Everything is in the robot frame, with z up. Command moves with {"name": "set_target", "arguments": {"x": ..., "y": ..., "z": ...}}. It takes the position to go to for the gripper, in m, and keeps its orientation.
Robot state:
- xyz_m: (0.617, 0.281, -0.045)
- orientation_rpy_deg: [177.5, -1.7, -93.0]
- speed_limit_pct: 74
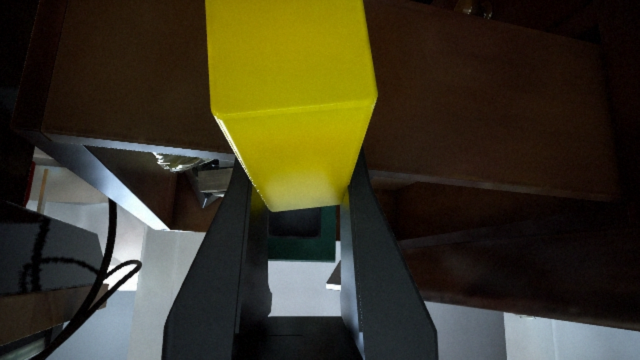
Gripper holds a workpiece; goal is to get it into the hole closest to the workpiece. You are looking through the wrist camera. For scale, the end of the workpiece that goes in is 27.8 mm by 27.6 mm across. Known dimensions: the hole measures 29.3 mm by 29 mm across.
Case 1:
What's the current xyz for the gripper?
(0.617, 0.281, -0.045)
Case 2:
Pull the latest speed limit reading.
74%
